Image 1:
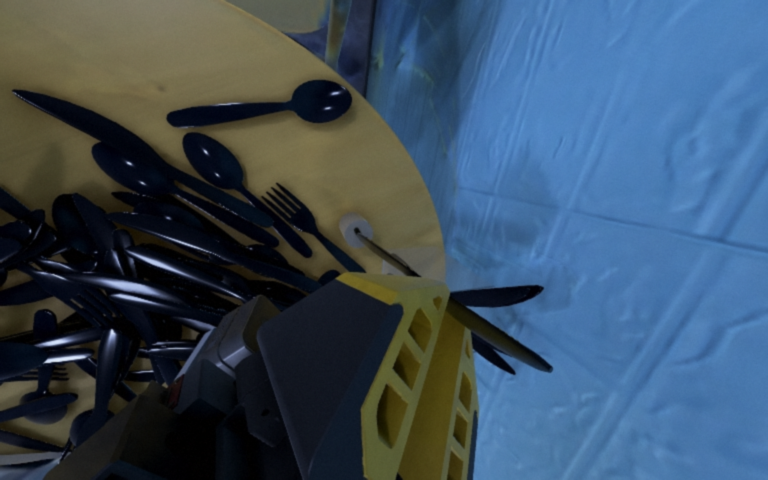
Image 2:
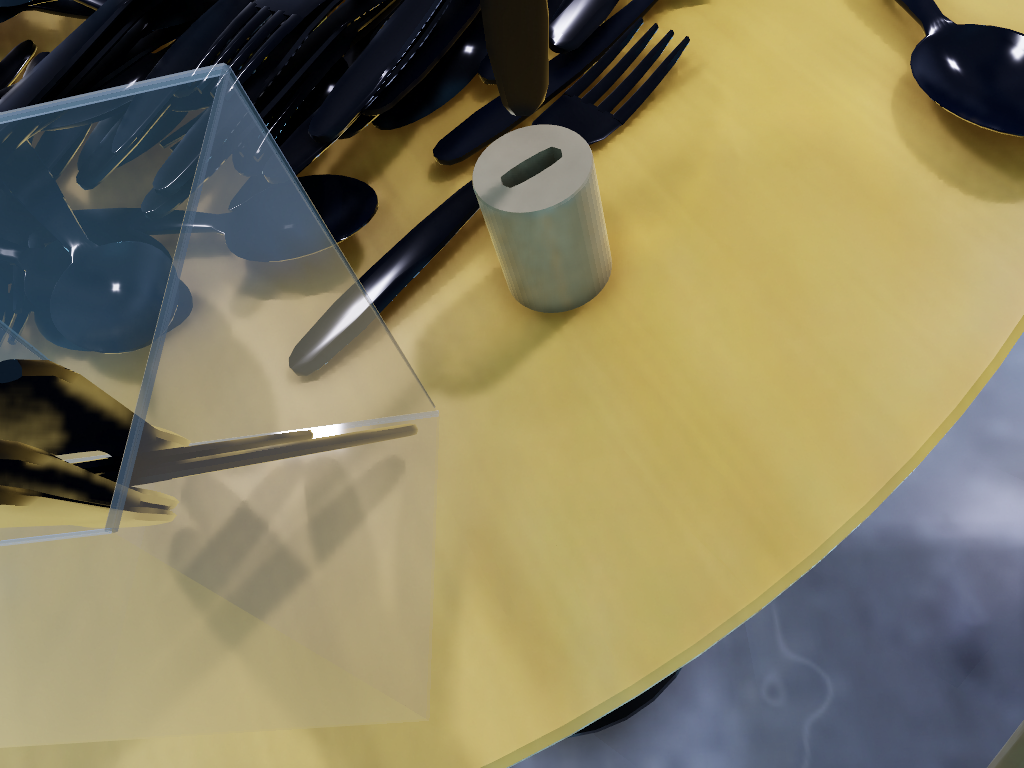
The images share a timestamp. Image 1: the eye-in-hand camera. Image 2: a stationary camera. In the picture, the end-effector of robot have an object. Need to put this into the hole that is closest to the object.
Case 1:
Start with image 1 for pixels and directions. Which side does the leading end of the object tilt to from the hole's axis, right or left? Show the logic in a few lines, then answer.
Leading end at (358, 236)
50 mm back along its center line: (381, 253)
If it were straight, that would be at (374, 259)
The difference has a component of 7.0 px right
At about 1.4 px/mm, that's 7.0 / 1.4 = 5.0 mm
Its tail end leans asin(5.0 / 50) = 6° that way, so its leading end points left
=> left
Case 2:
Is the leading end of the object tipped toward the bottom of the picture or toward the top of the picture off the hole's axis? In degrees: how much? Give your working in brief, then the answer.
Leading end at (358, 236)
50 mm back along its center line: (381, 253)
If it were straight, that would be at (374, 259)
The difference has a component of 4.7 px toward the top of the picture
At about 1.33 px/mm, that's 4.7 / 1.33 = 3.5 mm
Its tail end leans asin(3.5 / 50) = 4° that way, so its leading end points toward the bottom of the picture
=> down, 4 degrees
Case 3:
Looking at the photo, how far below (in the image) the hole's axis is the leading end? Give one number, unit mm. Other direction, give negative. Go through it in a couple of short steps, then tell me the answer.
Leading end at (358, 236), hole at (359, 234)
Gap along the axis ≈ 12.7 mm
Pushed straight in, it lands at (355, 232)
Its miss has a component of 2.3 px toward the top of the picture
Scale that way ≈ 1.02 px/mm
Offset = 2.3 / 1.02 = 2.3 mm
=> -2.3
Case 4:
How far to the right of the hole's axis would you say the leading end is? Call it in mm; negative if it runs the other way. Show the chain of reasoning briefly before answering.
Leading end at (358, 236), hole at (359, 234)
Gap along the axis ≈ 12.7 mm
Pushed straight in, it lands at (355, 232)
Its miss has a component of 3.2 px left
Scale that way ≈ 1.06 px/mm
Offset = 3.2 / 1.06 = 3.0 mm
=> -3.0
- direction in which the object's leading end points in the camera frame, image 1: [-0.41, -0.24, 0.88]
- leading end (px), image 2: (528, 110)
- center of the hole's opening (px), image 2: (531, 167)
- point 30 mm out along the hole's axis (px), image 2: (500, 52)
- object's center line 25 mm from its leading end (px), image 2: (512, 10)
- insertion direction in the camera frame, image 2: [0.21, 0.52, 0.83]
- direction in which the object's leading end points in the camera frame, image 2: [0.14, 0.45, 0.88]
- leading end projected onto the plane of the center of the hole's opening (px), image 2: (540, 155)
